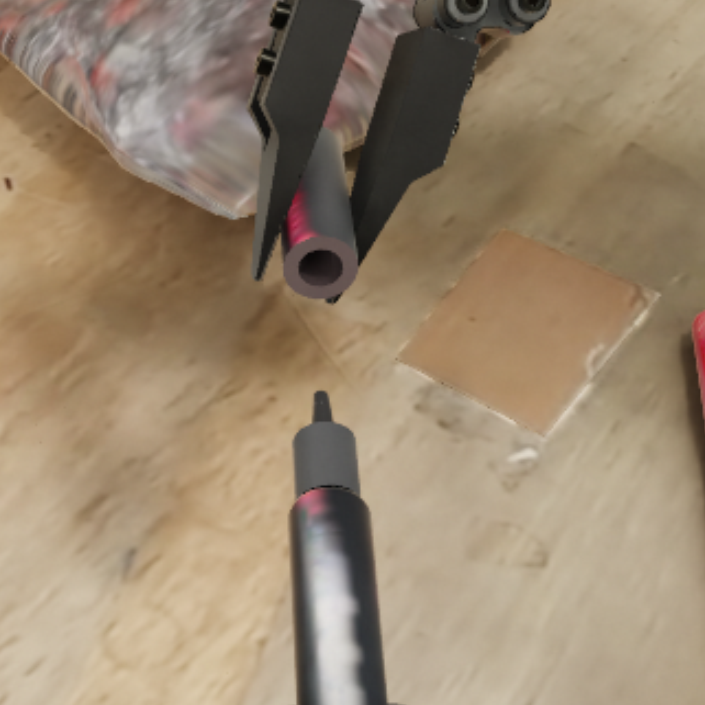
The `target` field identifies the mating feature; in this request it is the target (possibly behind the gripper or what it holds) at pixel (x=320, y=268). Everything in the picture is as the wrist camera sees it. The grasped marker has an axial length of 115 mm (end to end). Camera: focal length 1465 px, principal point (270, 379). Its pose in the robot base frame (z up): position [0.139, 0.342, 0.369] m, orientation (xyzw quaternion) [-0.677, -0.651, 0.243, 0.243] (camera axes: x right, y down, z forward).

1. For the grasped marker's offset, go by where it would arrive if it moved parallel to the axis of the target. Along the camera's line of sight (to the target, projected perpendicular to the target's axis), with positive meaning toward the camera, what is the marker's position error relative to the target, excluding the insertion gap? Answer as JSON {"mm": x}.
{"mm": -7}
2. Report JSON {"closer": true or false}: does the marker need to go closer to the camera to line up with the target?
{"closer": true}
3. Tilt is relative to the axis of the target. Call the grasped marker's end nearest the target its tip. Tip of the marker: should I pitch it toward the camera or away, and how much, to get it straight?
Away, 7°
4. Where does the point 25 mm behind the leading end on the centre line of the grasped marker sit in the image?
(327, 496)
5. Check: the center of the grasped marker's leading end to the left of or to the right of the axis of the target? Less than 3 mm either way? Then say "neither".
neither
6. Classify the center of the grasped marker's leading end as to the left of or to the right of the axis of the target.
left
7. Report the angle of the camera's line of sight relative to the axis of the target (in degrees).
34
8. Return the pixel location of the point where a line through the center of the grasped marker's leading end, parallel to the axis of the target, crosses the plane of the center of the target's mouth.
(311, 297)
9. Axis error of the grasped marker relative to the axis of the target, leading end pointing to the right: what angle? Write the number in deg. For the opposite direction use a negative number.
1
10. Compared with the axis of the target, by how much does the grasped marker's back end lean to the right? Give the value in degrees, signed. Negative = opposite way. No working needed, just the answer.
-1
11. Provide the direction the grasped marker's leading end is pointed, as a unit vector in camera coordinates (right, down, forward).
[-0.02, -0.71, 0.71]
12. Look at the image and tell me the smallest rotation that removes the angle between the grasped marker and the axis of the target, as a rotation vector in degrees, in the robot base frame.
[0, -7, 0]
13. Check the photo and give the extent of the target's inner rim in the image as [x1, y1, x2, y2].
[298, 249, 342, 286]
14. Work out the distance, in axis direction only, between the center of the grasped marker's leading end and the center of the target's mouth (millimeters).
32
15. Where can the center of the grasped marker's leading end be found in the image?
(320, 394)
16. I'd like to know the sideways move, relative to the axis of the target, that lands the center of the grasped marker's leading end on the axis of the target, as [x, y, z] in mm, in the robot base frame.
[-1.4, 1.8, 7.1]
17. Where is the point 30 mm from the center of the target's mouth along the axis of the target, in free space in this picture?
(329, 358)
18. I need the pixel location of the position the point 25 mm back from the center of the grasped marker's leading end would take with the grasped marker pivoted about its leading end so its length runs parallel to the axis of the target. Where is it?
(328, 484)
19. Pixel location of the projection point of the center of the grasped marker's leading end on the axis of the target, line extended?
(330, 364)
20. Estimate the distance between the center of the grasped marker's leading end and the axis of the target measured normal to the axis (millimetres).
7
